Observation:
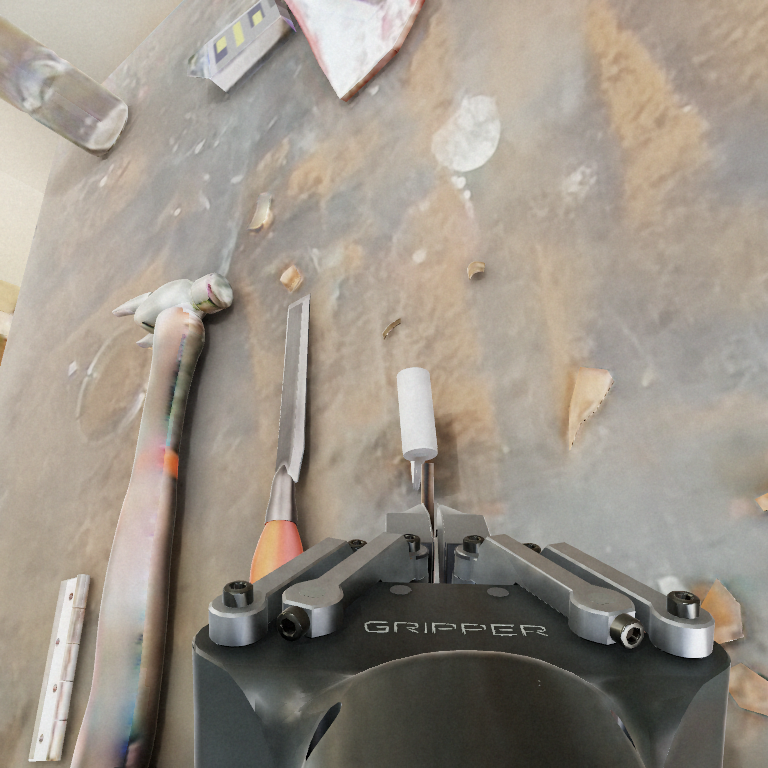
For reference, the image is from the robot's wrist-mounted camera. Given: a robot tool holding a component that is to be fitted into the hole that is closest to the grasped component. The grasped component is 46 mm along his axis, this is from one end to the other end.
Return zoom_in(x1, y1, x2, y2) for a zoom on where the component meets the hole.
zoom_in(370, 420, 470, 520)
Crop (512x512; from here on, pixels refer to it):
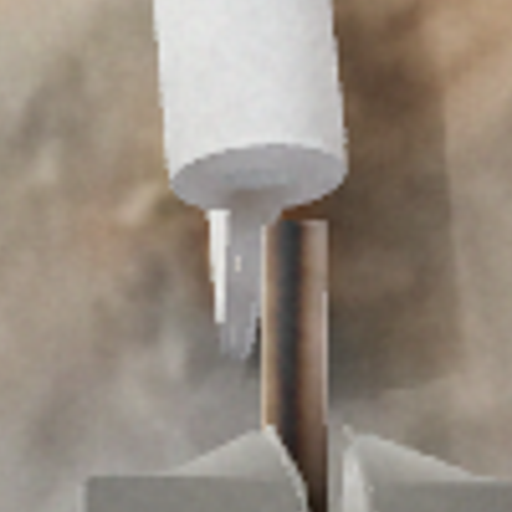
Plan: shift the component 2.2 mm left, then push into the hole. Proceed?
No. Swing the component's rear end 4° right, pivoting on its leading end. Then make that move, and guide it straight in.
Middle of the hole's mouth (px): [258, 178]
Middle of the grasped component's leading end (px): [294, 224]
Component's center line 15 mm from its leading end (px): [297, 431]
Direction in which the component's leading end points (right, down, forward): [0.02, -0.88, 0.48]
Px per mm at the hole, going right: 14.3
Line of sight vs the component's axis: 68°
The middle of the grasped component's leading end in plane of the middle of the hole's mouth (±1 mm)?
No
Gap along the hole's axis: 3.5 mm
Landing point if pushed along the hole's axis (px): [289, 177]
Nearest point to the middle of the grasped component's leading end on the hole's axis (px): [263, 225]
